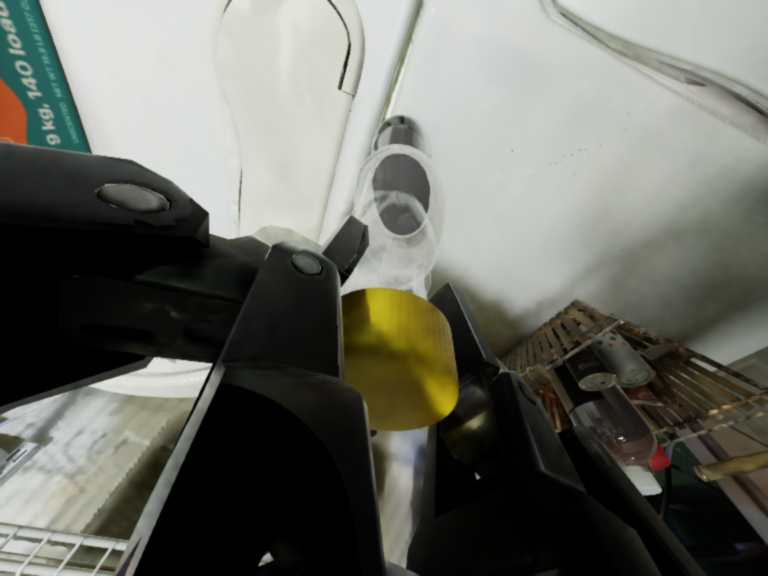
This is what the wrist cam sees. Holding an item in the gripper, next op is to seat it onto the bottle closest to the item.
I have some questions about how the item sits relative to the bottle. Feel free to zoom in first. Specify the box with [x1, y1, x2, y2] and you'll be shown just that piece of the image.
[280, 210, 520, 450]
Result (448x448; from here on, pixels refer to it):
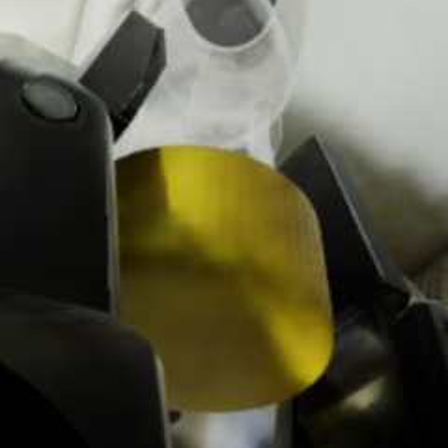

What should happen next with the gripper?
Move the item 1.6 mm to the left and 4.2 mm away from the viewer. Then slide it straight on.

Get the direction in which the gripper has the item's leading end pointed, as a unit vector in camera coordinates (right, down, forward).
[0.09, -0.61, 0.79]

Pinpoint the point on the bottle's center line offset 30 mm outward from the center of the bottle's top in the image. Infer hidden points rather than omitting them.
(165, 361)

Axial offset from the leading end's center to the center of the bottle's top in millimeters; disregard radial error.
14.1 mm

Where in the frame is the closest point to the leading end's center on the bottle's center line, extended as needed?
(181, 255)

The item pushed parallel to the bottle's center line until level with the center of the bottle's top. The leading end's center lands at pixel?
(202, 174)

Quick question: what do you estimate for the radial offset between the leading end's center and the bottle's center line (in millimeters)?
4.5
